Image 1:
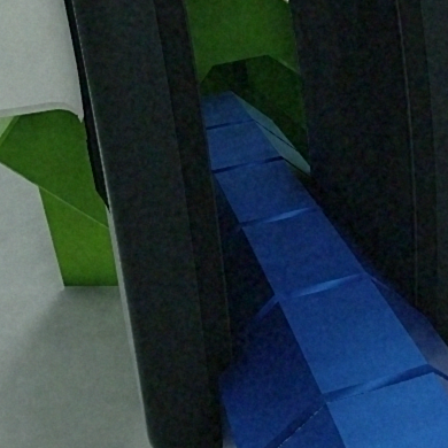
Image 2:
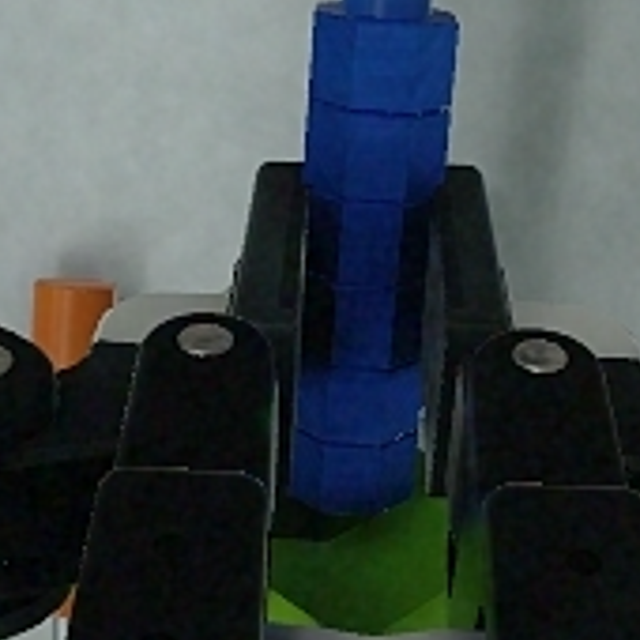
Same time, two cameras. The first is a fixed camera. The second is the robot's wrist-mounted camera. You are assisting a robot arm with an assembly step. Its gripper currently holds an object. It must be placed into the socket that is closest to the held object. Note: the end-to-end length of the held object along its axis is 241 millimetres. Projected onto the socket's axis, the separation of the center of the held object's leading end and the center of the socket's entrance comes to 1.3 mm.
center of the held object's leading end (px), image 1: [210, 156]
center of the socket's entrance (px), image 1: [253, 133]
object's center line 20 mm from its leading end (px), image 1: [253, 239]
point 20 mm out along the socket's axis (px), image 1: [309, 194]
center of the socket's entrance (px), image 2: [298, 495]
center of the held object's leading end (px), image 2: [346, 483]
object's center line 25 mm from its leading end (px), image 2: [361, 302]
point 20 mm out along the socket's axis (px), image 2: [303, 358]
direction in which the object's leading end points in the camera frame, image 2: [-0.08, 0.98, 0.17]
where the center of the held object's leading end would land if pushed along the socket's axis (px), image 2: [346, 491]
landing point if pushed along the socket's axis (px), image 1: [208, 153]
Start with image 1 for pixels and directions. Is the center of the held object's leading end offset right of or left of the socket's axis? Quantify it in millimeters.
5.6 mm left
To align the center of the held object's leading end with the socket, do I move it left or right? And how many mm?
5.6 mm right
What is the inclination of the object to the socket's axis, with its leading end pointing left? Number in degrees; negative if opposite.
0
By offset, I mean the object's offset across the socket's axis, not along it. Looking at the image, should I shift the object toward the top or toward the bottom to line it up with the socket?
Shift it toward the top of the image.
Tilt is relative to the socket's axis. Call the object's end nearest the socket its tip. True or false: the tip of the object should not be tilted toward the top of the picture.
True
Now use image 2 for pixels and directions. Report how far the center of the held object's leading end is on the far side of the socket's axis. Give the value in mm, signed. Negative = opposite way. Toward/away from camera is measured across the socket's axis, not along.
1.4
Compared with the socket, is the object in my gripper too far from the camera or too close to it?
It's too far from the camera.
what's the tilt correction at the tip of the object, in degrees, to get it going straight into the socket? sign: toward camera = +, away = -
-4°
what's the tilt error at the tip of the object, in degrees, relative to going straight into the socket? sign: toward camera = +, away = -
+4°
